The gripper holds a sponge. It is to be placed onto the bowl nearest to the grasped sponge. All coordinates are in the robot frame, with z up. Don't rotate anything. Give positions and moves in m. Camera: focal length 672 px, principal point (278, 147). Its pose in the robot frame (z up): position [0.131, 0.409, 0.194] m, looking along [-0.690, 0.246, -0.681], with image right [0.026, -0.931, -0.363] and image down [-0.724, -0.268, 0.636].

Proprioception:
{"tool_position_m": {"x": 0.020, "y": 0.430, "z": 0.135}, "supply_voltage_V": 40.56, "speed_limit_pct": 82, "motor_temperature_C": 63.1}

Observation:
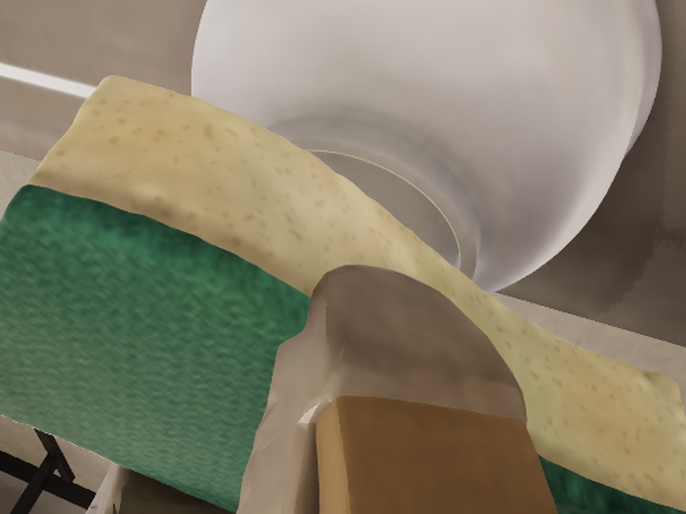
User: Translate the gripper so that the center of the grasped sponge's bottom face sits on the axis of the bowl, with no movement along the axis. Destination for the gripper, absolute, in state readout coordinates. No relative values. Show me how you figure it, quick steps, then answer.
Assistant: Now at {"x": 0.020, "y": 0.430, "z": 0.135}
Move by {"x": -0.004, "y": 0.000, "z": 0.000}
x: 0.020 - 0.004 = 0.016
y: 0.430 + 0.000 = 0.430
z: 0.135 + 0.000 = 0.135
Answer: {"x": 0.016, "y": 0.430, "z": 0.135}
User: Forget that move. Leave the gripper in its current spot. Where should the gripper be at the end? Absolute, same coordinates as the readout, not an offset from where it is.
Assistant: {"x": 0.020, "y": 0.430, "z": 0.135}
